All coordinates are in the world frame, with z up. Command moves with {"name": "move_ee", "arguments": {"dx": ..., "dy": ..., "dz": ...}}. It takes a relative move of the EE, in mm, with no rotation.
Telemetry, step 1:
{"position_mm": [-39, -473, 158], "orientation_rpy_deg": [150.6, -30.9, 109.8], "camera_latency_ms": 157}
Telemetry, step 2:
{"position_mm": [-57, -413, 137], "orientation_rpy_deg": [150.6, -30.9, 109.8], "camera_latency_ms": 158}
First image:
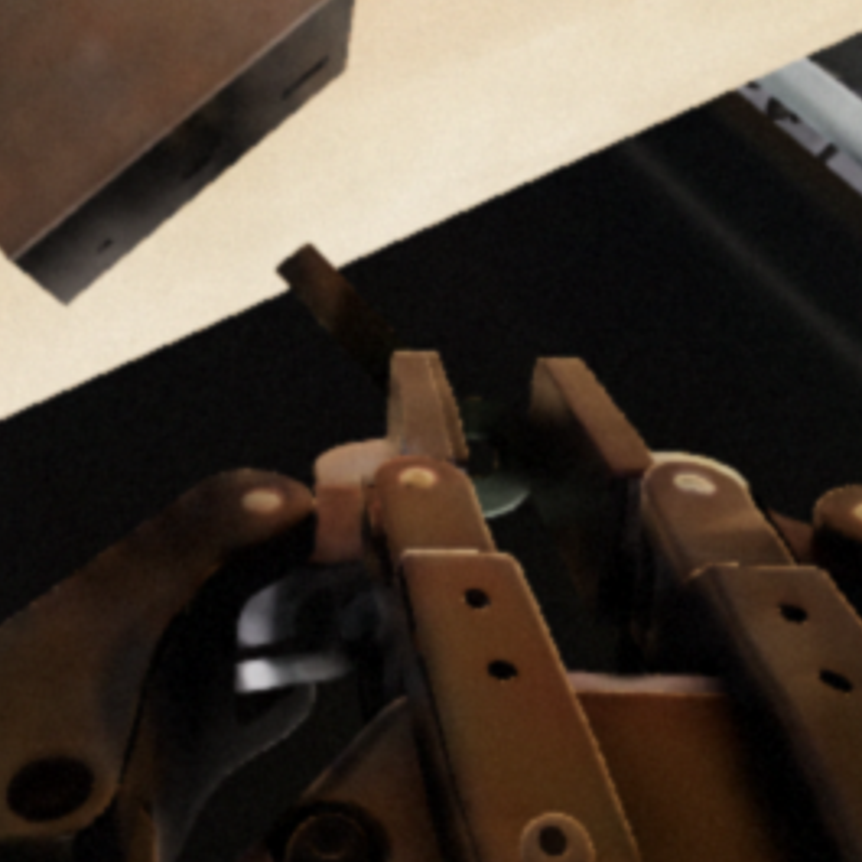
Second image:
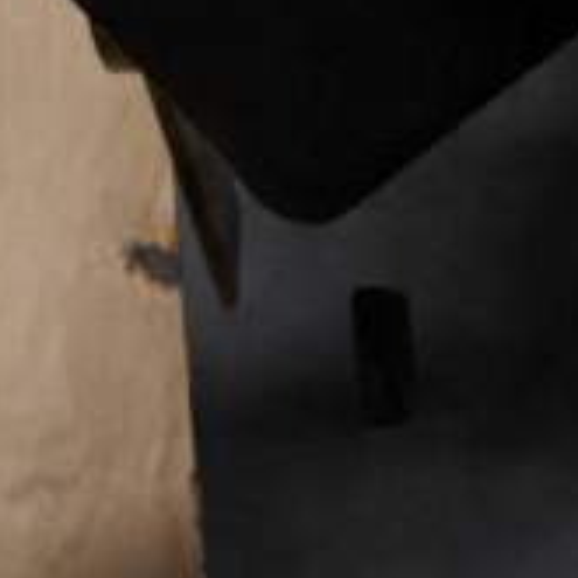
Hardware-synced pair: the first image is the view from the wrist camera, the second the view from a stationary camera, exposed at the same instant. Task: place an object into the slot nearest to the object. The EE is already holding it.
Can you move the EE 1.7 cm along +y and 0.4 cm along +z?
{"name": "move_ee", "arguments": {"dx": 0, "dy": 17, "dz": 4}}

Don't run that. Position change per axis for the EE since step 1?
[-18, 60, -21]
